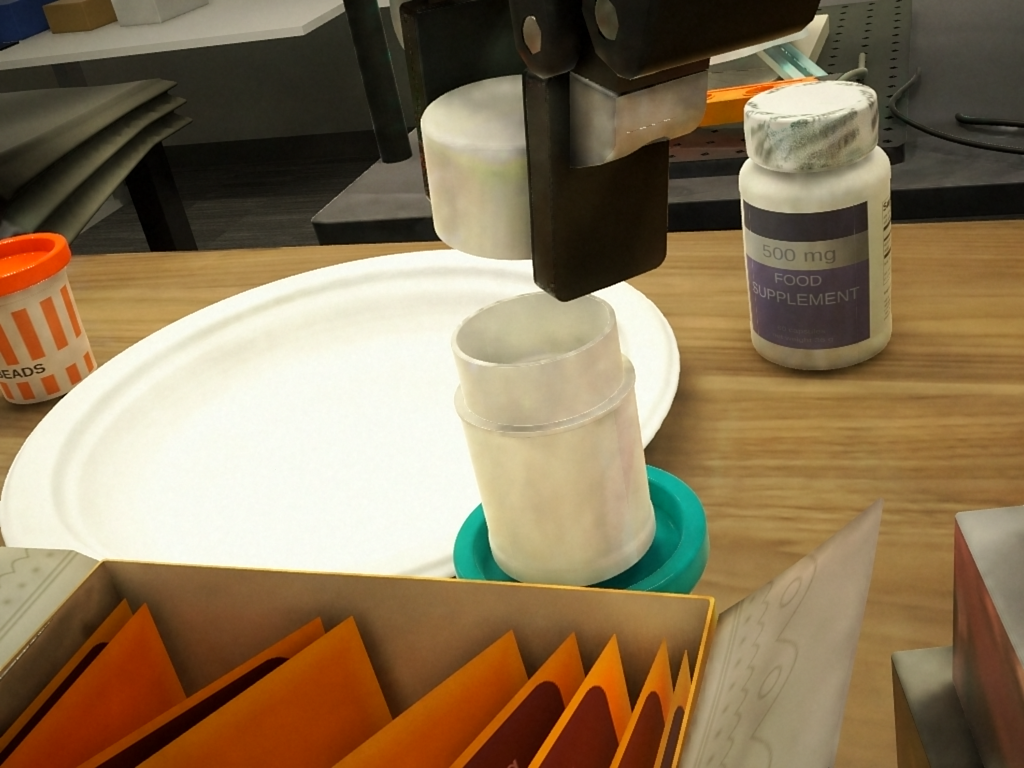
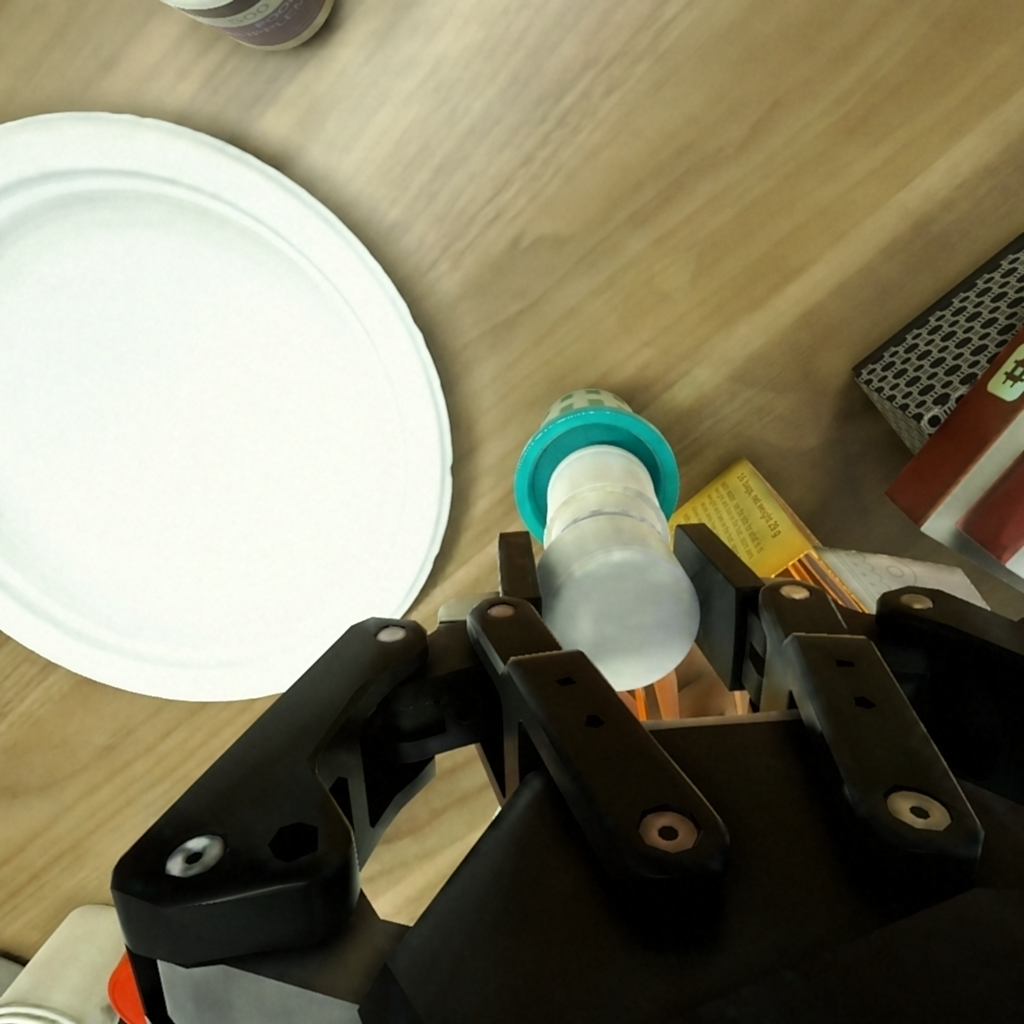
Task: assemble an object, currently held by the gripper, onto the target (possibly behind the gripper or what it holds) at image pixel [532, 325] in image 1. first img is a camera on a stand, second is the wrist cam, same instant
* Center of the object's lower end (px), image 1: [529, 215]
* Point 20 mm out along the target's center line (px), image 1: [512, 220]
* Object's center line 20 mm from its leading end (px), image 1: [519, 104]
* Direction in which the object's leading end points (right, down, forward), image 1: [0.09, 0.82, 0.57]
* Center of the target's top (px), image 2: [609, 562]
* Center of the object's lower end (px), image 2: [605, 582]
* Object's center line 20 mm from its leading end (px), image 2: [624, 625]
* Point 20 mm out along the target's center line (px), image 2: [615, 602]
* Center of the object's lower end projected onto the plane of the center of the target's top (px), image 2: [600, 546]
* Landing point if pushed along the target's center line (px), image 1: [546, 312]

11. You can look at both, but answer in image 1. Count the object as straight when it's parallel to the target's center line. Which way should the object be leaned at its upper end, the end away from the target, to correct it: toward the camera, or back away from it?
Back away from it

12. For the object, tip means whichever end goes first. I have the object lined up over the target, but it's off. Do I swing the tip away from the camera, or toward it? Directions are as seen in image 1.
Toward the camera.

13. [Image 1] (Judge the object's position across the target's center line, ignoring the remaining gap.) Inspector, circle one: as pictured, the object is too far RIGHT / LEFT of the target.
Right

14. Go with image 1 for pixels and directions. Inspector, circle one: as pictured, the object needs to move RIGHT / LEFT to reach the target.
Left

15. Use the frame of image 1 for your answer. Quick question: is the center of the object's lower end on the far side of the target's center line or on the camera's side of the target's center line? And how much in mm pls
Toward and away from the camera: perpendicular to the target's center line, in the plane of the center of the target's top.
Far side, 4.1 mm

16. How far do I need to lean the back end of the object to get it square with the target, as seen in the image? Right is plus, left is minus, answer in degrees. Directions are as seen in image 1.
-5°

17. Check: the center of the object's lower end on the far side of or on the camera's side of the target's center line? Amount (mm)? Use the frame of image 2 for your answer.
Camera's side, 4.7 mm
